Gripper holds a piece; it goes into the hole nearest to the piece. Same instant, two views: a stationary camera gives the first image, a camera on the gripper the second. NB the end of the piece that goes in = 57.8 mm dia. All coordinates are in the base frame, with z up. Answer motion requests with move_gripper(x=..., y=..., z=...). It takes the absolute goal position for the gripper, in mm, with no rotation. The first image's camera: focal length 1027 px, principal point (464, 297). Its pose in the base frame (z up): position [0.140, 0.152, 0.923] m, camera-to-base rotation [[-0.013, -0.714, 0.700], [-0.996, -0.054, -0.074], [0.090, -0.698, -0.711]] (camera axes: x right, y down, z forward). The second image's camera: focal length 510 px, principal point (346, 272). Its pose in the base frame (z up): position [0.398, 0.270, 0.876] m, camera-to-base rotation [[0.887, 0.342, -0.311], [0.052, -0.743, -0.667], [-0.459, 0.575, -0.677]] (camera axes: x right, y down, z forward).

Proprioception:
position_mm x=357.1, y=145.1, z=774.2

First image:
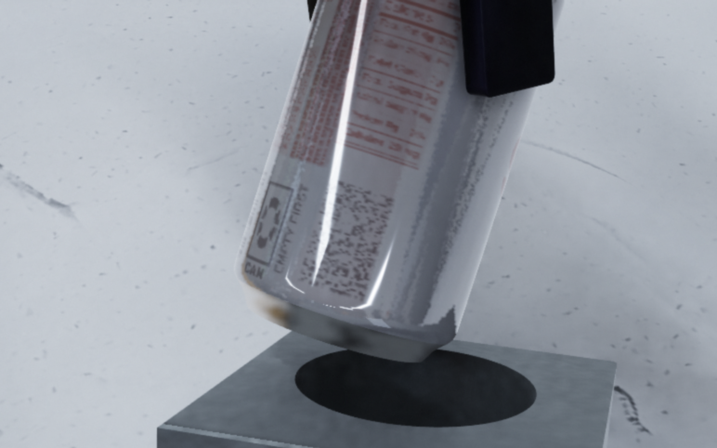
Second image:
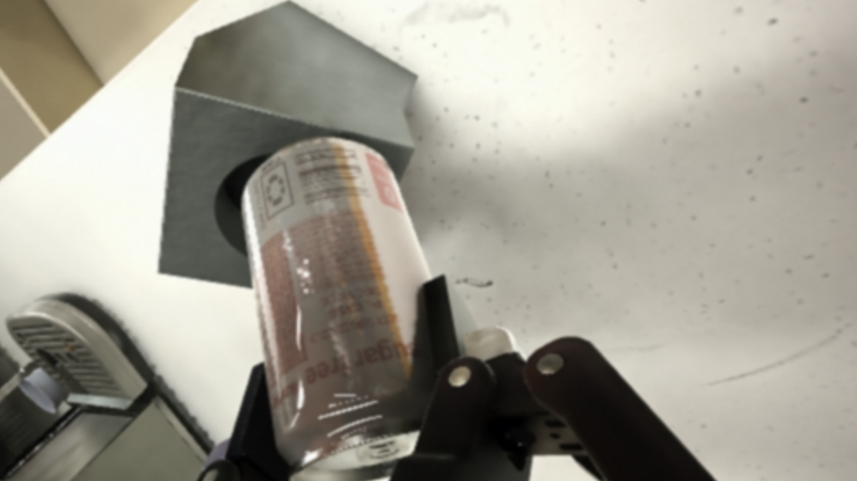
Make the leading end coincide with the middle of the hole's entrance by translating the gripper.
move_gripper(x=343.0, y=124.5, z=773.7)
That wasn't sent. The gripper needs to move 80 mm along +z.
move_gripper(x=357.1, y=145.1, z=854.2)
